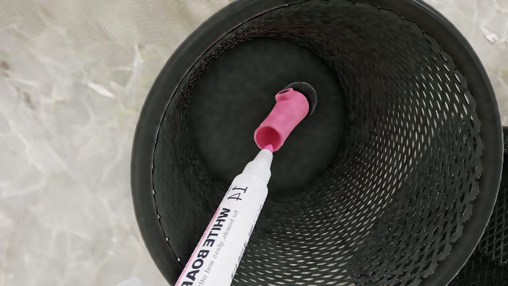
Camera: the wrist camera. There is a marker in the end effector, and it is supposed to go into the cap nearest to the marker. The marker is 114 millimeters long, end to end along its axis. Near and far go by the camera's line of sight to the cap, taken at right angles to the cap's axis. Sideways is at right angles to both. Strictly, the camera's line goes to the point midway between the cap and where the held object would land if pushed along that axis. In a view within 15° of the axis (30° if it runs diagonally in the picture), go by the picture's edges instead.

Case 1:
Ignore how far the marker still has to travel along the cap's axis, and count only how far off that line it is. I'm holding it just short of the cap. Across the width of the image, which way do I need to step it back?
To the left.
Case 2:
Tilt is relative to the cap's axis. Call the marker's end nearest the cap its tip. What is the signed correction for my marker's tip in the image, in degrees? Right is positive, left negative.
6°
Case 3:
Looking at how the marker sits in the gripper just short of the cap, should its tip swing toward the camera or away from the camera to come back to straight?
Its tip should swing 4° away from the camera.
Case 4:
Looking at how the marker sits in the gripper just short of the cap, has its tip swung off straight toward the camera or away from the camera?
Its tip has swung 4° toward the camera.
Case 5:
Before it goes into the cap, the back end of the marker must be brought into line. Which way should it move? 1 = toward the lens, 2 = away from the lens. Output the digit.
1
